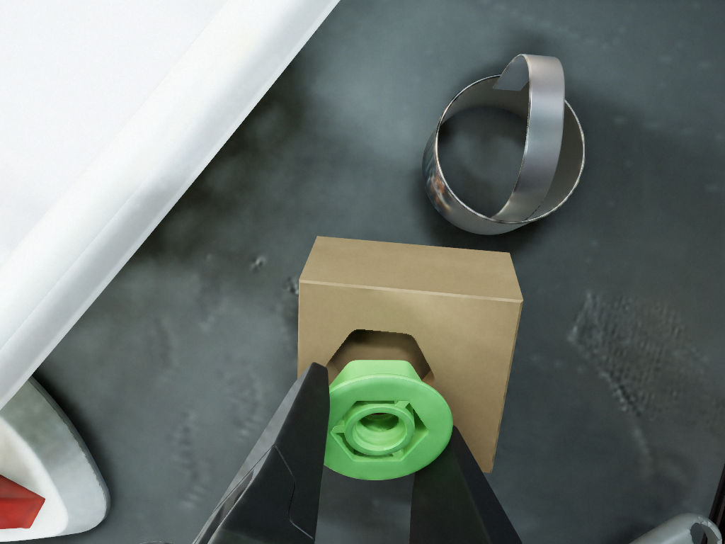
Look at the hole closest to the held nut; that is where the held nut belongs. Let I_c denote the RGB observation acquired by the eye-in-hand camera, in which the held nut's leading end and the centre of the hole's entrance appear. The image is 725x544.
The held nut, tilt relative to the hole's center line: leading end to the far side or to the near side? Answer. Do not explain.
Near side
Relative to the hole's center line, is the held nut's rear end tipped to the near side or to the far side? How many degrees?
8° to the far side
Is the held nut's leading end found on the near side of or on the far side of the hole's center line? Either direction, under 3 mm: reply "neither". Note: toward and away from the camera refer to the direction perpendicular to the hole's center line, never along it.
neither
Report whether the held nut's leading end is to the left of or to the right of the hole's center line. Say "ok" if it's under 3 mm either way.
ok
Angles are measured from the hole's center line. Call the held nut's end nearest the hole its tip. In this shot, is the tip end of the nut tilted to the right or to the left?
It's tilted to the left.
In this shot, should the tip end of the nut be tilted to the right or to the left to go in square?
It should be tilted to the right.
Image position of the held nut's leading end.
(376, 395)
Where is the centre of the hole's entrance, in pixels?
(379, 374)
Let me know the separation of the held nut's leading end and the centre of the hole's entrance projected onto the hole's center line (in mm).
7.2
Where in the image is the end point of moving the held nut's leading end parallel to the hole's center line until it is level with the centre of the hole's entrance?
(378, 379)
